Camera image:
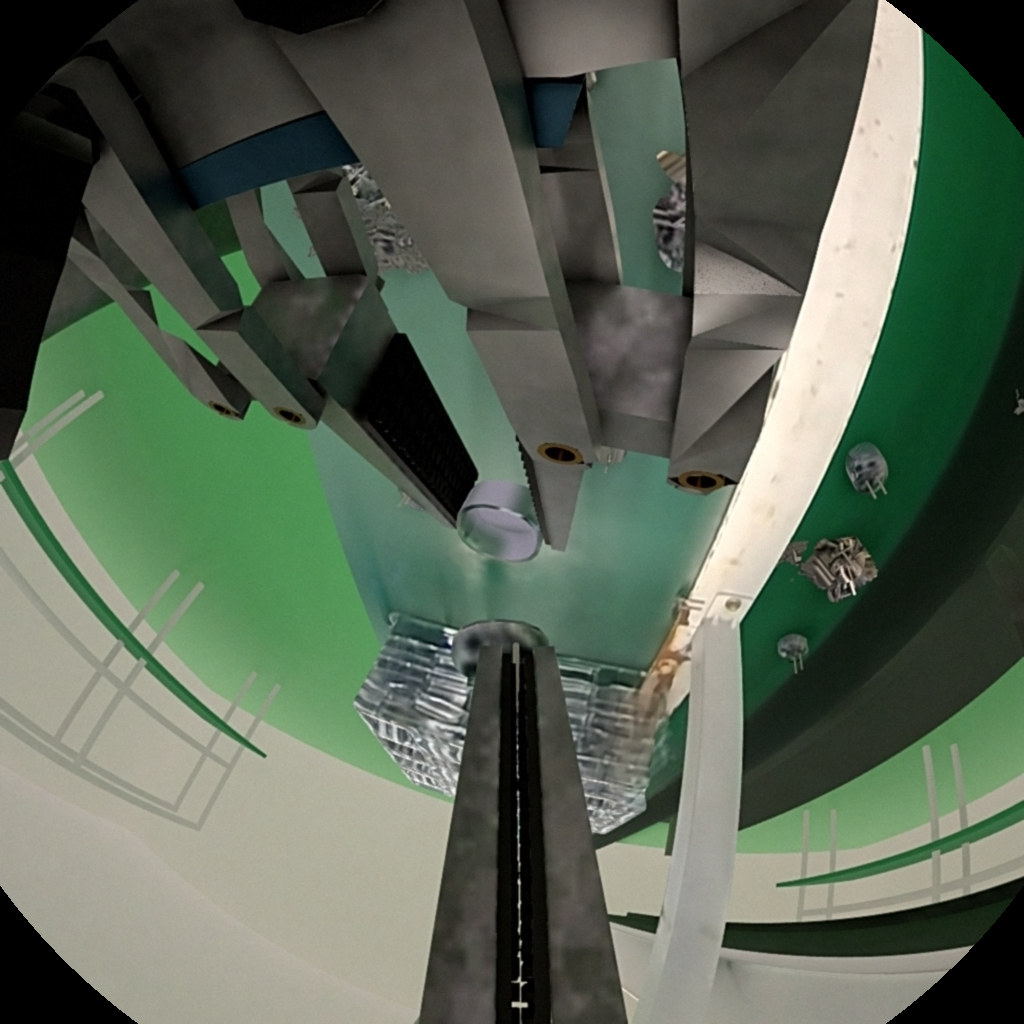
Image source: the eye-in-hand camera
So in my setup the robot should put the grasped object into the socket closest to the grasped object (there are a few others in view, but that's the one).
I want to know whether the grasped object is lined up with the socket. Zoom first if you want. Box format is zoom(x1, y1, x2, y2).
zoom(380, 460, 650, 730)
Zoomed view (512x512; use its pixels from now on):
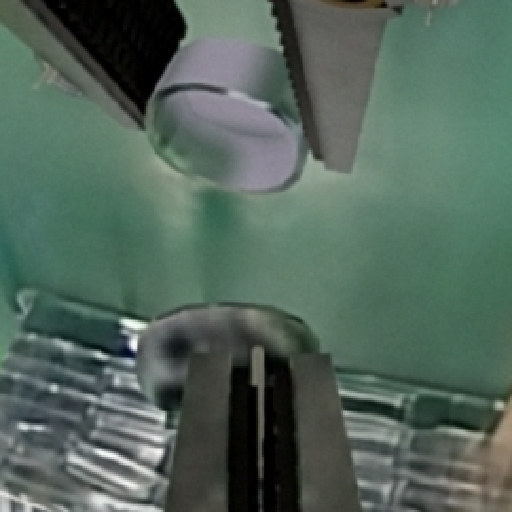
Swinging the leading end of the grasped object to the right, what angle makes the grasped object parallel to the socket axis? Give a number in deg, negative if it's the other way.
10
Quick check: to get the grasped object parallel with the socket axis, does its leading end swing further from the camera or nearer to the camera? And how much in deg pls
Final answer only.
23° nearer
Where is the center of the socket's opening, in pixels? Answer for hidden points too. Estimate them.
(224, 141)
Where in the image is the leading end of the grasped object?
(228, 364)
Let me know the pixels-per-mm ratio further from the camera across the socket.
4.3
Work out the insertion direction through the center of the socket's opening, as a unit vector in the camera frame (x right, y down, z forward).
[0.27, -0.63, 0.72]
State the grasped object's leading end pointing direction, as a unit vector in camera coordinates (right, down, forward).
[0.00, -0.38, 0.93]
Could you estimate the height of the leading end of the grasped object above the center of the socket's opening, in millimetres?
38.6
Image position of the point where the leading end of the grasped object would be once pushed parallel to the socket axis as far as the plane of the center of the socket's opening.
(300, 157)
